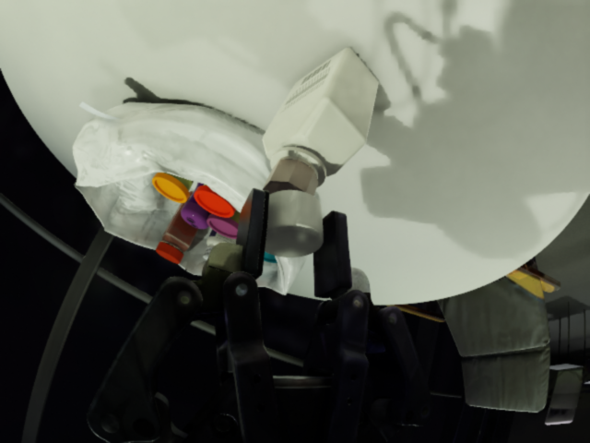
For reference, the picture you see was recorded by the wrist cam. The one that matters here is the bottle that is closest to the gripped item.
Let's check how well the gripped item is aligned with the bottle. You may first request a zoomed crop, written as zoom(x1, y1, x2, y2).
zoom(250, 170, 350, 270)
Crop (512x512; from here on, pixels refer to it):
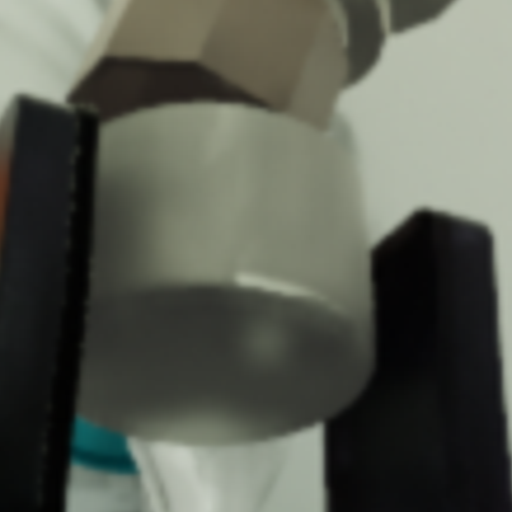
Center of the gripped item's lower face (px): (206, 207)
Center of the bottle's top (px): (185, 139)
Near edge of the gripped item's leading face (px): (241, 104)
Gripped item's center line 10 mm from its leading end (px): (205, 297)
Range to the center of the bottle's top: 13.5 cm
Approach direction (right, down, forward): [0.31, -0.83, 0.46]
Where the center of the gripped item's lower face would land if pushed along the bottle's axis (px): (227, 154)
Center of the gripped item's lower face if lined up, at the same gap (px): (163, 192)

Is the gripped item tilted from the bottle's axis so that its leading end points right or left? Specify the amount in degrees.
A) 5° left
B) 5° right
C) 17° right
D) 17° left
D

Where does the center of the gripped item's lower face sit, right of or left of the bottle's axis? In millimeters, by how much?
4.2 mm right

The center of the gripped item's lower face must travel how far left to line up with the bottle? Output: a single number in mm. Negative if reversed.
+4.2

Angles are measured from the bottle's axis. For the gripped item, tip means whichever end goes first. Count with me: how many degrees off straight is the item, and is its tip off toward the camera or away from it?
9 degrees, away from the camera.

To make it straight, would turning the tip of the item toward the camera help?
Yes
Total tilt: 19°
